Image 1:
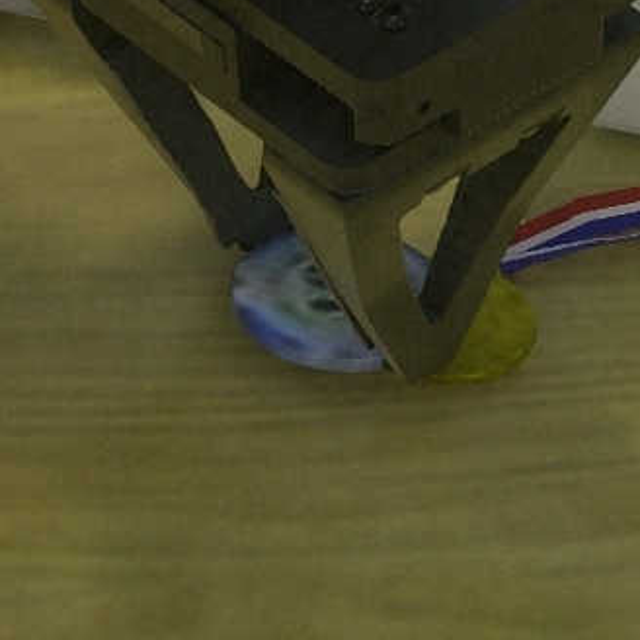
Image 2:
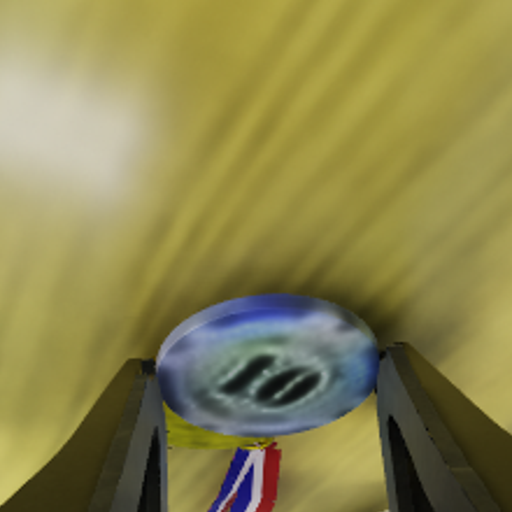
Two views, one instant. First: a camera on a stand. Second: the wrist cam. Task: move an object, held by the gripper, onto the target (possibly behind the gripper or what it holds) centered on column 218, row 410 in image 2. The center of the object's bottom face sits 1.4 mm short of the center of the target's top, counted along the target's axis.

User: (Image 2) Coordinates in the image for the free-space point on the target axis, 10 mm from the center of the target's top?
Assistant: (219, 454)
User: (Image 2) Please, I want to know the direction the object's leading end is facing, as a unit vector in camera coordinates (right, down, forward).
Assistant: [-0.08, -0.85, 0.52]
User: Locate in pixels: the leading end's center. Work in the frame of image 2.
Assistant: (268, 366)
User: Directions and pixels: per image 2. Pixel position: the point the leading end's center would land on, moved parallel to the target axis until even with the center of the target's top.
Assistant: (267, 360)
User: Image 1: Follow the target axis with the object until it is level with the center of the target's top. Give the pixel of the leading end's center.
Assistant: (339, 310)
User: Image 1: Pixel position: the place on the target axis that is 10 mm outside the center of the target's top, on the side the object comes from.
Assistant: (450, 266)
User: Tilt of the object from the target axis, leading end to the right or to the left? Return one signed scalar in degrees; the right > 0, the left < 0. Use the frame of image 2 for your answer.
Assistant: -1
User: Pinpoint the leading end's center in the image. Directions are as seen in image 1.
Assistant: (340, 304)
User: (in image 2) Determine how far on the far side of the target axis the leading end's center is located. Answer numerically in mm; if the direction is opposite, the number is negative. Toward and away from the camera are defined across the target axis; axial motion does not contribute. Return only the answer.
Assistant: -16.7
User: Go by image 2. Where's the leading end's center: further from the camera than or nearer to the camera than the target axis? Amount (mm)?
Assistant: 16.7 mm nearer
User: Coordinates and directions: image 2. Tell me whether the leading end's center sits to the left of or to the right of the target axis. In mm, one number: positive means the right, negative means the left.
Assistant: 9.8
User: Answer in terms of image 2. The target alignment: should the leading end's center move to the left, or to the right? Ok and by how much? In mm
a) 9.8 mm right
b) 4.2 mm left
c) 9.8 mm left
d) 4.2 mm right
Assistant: c
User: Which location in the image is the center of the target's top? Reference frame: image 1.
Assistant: (443, 309)
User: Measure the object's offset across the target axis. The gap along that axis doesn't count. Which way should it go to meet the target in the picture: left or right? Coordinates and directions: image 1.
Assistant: Right
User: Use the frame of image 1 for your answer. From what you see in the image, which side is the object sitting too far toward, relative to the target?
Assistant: The left
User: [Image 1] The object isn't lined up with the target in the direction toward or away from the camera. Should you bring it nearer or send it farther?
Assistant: Farther
